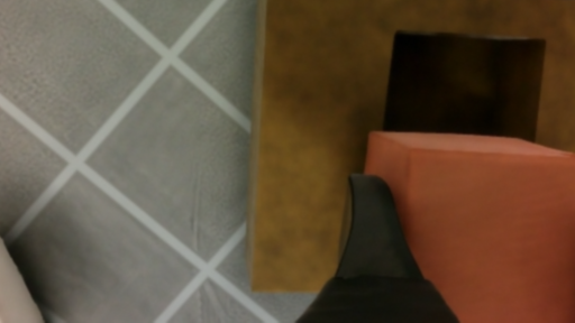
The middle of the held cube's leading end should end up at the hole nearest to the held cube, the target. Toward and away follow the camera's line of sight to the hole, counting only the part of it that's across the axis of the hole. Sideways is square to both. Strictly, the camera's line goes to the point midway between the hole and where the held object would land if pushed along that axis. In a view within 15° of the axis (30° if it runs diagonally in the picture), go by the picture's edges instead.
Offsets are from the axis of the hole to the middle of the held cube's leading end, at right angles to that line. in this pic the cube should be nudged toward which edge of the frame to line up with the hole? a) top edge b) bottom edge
a
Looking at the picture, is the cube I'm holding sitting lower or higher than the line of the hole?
lower
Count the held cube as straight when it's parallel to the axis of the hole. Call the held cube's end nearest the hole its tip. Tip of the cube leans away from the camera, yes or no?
Yes
